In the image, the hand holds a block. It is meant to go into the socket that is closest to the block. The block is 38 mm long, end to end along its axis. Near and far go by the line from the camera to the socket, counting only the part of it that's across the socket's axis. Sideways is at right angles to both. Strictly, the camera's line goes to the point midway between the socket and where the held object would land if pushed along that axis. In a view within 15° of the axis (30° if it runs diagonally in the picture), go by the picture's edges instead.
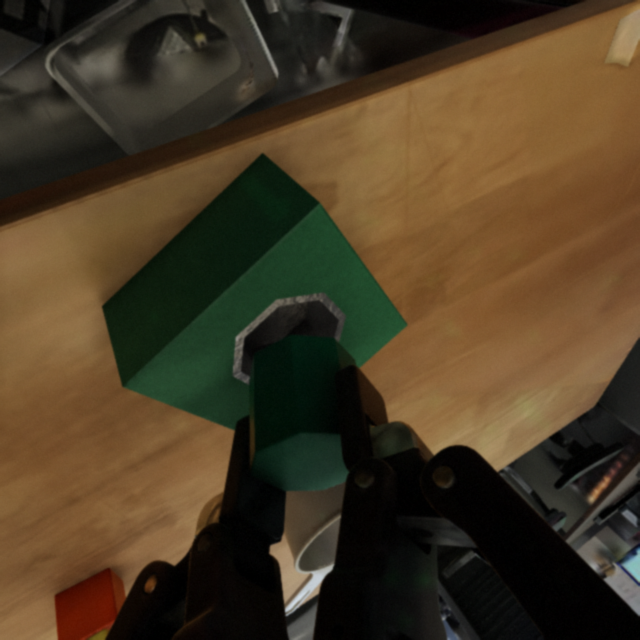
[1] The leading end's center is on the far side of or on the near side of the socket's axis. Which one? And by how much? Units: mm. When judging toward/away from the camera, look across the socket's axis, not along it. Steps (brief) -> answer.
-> Leading end at (301, 369), socket at (291, 344)
Gap along the axis ≈ 9.0 mm
Pushed straight in, it lands at (291, 353)
Its miss has a component of 7.2 px to the far side
Scale that way ≈ 1.66 px/mm
Offset = 7.2 / 1.66 = 4.3 mm
Answer: Far side, 4.3 mm
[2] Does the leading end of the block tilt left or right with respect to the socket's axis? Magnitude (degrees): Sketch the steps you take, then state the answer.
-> Leading end at (301, 369)
30 mm back along its center line: (309, 442)
If it were straight, that would be at (343, 431)
The difference has a component of 33.9 px left
At about 3.11 px/mm, that's 33.9 / 3.11 = 10.9 mm
Its tail end leans asin(10.9 / 30) = 21° that way, so its leading end points right
Answer: Right, 21°
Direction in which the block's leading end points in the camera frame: [-0.12, -0.70, 0.70]
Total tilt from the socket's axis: 22°
